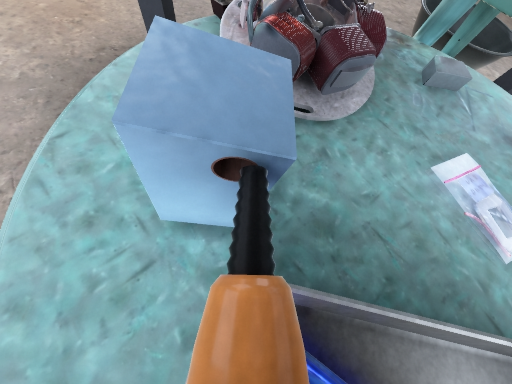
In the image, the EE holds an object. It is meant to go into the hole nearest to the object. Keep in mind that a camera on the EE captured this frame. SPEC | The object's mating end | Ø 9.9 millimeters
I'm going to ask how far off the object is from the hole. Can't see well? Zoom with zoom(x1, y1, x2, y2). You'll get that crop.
zoom(140, 140, 380, 380)
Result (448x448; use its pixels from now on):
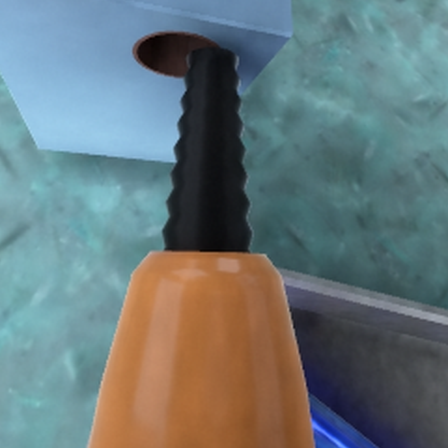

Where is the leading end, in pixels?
(212, 57)

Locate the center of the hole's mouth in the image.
(179, 57)

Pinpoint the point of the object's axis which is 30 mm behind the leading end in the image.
(204, 324)

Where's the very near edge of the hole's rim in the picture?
(179, 33)

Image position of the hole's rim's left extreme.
(136, 54)

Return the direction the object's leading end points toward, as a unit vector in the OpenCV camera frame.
[0.02, -0.92, 0.39]

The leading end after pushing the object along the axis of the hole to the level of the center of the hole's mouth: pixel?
(212, 49)

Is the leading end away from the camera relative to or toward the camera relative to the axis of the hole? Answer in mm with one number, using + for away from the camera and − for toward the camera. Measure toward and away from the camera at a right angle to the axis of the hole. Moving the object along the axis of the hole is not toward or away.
-3

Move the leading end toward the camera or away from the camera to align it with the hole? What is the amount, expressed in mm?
Away, 3 mm
